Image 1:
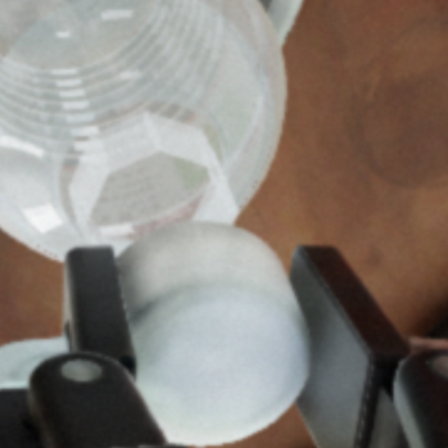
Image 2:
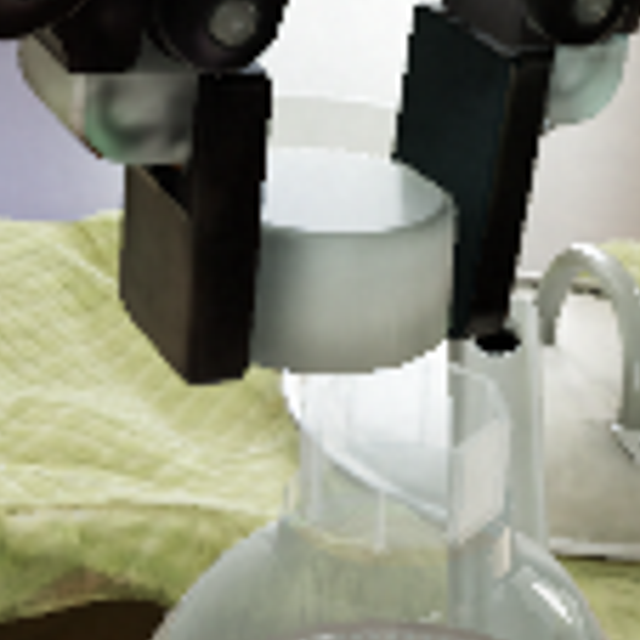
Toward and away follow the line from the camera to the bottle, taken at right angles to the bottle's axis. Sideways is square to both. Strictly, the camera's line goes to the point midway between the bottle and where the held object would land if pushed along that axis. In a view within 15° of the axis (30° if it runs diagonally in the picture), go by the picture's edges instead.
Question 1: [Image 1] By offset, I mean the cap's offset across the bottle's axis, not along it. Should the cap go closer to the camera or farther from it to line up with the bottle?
Closer

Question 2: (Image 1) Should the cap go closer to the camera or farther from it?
Closer

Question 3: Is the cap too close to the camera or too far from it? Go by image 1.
Too far

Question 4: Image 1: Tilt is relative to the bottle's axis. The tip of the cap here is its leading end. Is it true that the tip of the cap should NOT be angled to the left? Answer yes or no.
no

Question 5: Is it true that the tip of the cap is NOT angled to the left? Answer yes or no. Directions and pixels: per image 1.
yes

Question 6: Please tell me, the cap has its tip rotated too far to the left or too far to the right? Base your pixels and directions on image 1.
Too far to the right.
